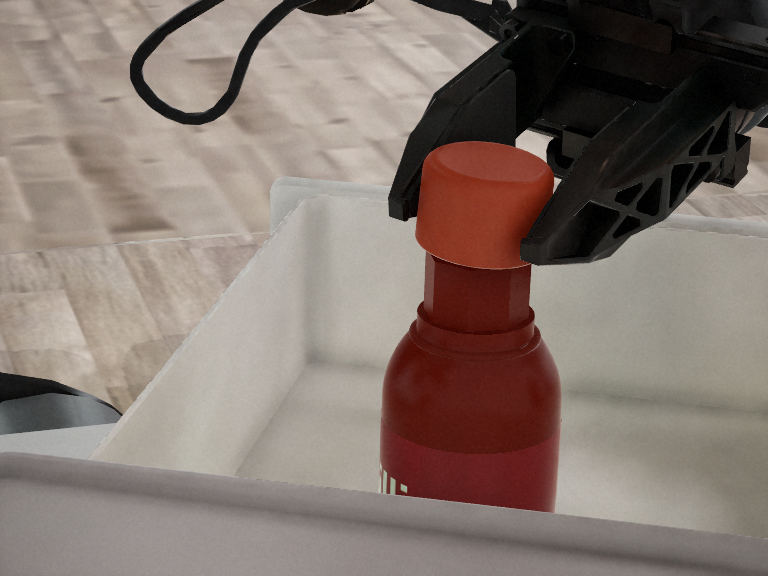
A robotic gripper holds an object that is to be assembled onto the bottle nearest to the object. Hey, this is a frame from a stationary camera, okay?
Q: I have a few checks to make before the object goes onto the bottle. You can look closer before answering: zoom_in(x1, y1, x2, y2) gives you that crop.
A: zoom_in(390, 100, 580, 290)
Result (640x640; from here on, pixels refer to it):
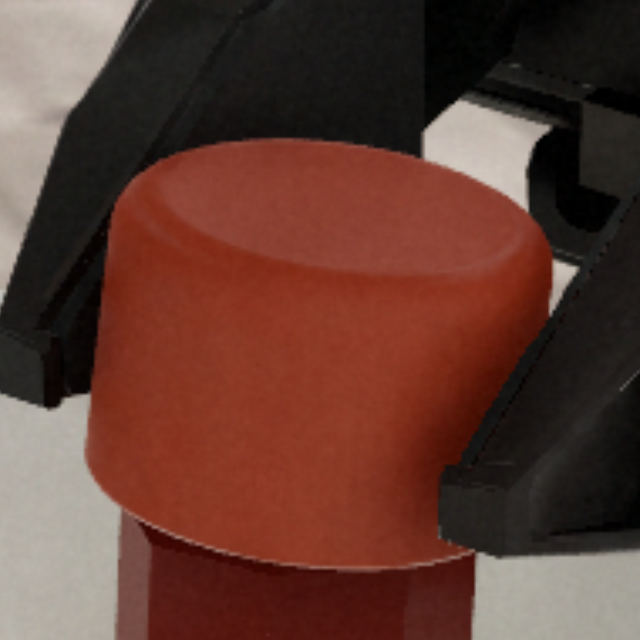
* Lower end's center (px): [302, 480]
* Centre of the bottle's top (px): [295, 513]
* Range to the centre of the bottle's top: 47.4 cm
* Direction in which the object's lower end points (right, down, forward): [-0.10, 0.91, 0.41]
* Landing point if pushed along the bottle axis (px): [299, 526]
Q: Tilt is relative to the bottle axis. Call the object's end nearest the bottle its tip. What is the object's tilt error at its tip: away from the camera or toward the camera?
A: The tip is off by 3° away from the camera.
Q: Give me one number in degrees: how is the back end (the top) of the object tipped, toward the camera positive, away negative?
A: +3°
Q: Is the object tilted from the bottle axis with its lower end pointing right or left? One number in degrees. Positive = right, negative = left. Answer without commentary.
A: -4
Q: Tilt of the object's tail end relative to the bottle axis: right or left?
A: Right
